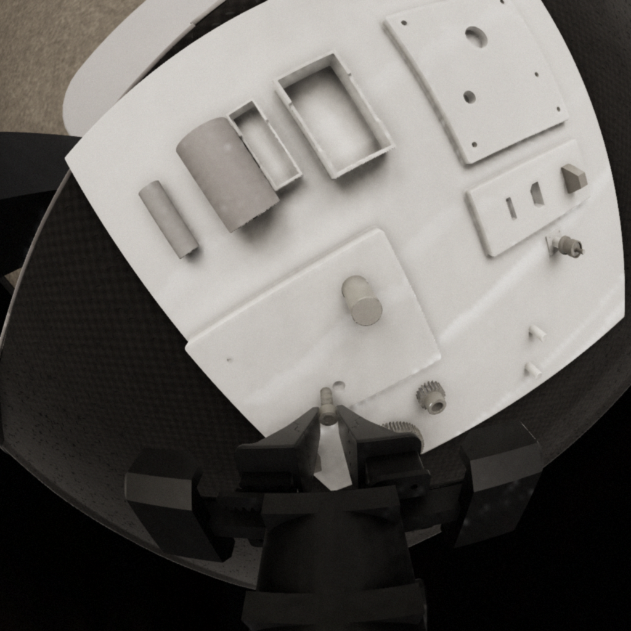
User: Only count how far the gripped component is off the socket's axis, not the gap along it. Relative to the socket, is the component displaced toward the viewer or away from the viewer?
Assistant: Away from the viewer

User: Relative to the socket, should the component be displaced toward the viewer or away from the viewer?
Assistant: Toward the viewer

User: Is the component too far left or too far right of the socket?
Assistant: left
